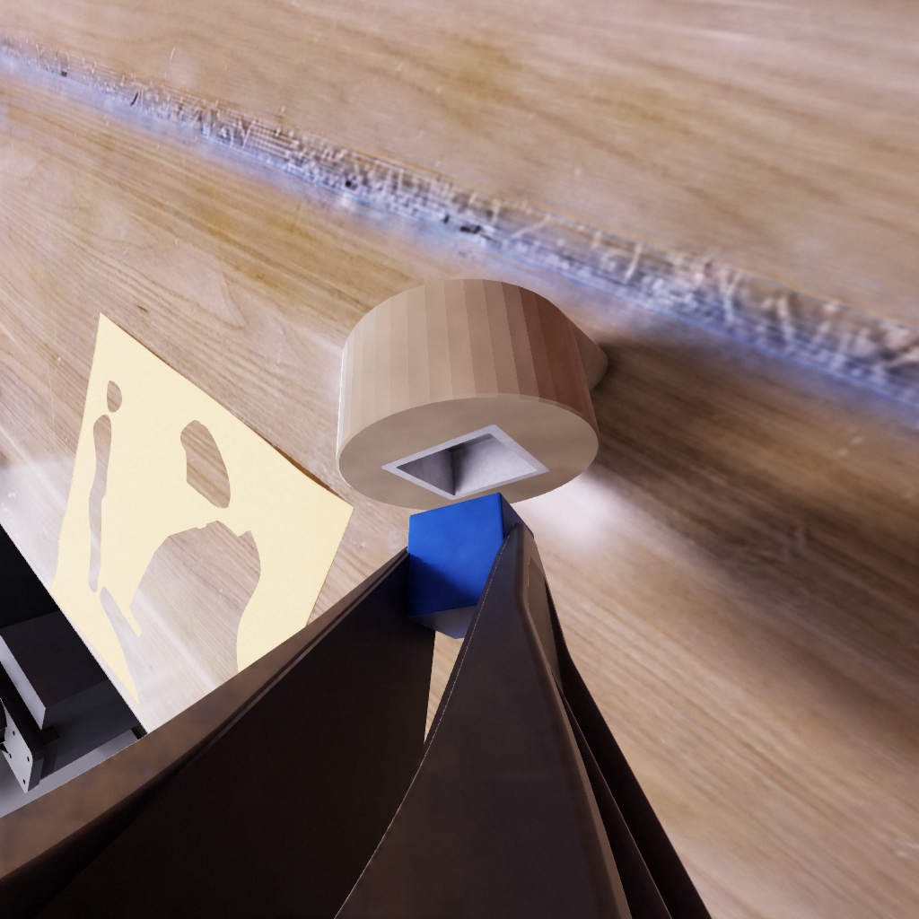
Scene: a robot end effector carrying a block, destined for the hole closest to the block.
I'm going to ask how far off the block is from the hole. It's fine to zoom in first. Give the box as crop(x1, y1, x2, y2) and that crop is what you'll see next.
crop(290, 420, 590, 720)
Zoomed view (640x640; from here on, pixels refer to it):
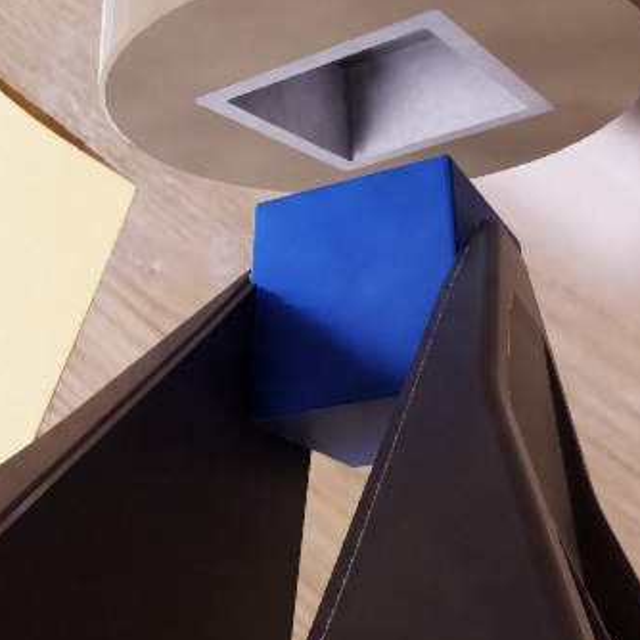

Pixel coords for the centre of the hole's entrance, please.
(382, 104)

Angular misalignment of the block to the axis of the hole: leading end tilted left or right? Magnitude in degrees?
Right, 3 degrees

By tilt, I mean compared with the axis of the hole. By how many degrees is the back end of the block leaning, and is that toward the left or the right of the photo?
3°, toward the left.

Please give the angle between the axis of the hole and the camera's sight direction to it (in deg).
66 degrees

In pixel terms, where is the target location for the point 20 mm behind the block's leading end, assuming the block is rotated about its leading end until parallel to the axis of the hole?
(408, 390)

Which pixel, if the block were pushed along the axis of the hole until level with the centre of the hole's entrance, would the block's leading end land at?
(383, 120)

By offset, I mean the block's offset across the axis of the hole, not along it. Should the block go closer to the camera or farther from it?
Closer

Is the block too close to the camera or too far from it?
Too far

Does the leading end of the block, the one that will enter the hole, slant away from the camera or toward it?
away

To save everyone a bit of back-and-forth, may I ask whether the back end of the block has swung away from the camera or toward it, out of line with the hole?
Toward

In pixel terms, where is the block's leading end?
(392, 222)

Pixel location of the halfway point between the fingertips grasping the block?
(381, 259)

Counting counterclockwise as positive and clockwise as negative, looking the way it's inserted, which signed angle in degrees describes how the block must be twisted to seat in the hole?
7°

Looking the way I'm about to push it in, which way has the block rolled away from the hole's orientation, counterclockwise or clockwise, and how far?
Clockwise, 7°.

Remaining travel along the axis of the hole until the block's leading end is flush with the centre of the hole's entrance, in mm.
14 mm

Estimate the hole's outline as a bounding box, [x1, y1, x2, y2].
[224, 27, 528, 162]

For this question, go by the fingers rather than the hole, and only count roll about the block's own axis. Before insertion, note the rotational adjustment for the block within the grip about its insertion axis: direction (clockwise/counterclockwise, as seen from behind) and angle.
Clockwise, 3°

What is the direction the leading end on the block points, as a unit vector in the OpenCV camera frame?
[-0.02, -0.81, 0.59]
